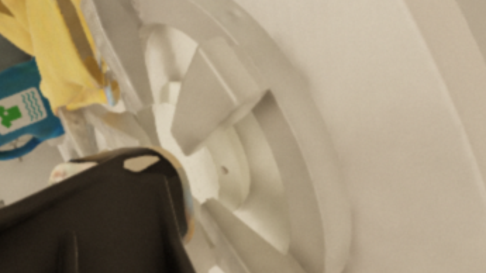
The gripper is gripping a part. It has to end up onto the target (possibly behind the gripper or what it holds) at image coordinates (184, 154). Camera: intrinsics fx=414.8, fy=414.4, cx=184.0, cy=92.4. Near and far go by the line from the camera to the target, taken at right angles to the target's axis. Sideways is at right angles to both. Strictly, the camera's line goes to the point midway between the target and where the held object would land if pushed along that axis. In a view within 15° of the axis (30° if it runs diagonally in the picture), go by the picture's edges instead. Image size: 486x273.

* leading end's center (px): [155, 195]
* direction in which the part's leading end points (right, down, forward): [0.60, -0.16, 0.78]
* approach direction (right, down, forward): [0.82, -0.38, 0.42]
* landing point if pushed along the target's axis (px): [222, 157]
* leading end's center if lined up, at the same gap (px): [126, 185]
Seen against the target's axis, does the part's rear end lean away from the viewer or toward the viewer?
toward
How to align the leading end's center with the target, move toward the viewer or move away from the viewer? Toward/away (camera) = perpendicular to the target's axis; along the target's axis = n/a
away
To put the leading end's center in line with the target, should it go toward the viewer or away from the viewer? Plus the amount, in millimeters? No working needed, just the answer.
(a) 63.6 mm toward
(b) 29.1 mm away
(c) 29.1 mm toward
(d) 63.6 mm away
b
